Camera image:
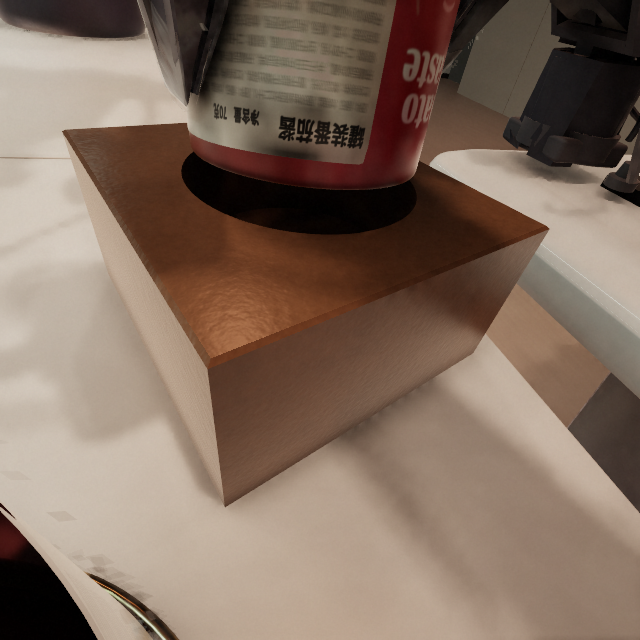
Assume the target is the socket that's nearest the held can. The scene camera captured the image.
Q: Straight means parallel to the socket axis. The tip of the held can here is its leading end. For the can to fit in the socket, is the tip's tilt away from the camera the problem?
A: No

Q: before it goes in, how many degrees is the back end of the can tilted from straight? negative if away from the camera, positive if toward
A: -7°
